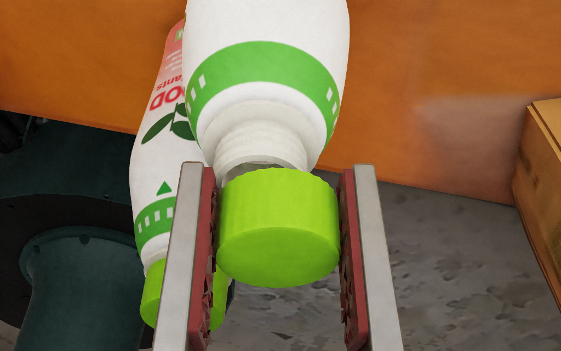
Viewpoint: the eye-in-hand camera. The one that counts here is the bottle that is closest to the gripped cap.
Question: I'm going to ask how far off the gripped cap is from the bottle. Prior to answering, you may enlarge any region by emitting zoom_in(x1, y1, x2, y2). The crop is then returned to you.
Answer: zoom_in(170, 91, 430, 351)
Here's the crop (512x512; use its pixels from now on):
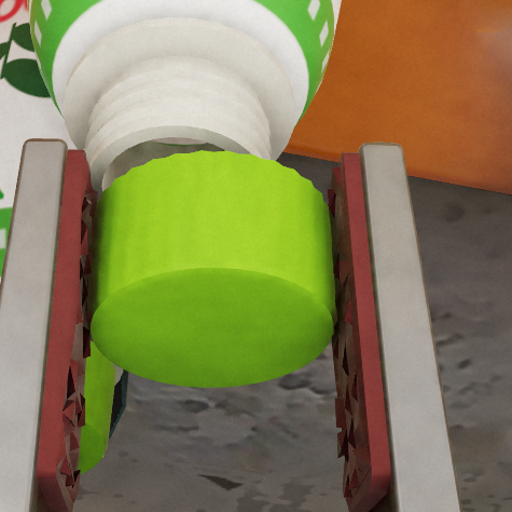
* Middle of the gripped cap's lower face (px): (211, 226)
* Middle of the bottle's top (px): (176, 191)
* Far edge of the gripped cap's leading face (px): (208, 288)
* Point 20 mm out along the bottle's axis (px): (172, 310)
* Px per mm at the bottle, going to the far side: 4.9
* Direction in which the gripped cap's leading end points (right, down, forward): [-0.01, -0.78, 0.63]
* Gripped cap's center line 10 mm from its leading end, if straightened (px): (211, 286)
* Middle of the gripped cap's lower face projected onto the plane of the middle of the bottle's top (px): (211, 190)
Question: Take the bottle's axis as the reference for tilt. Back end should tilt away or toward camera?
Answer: toward
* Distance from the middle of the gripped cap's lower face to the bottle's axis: 4.8 mm
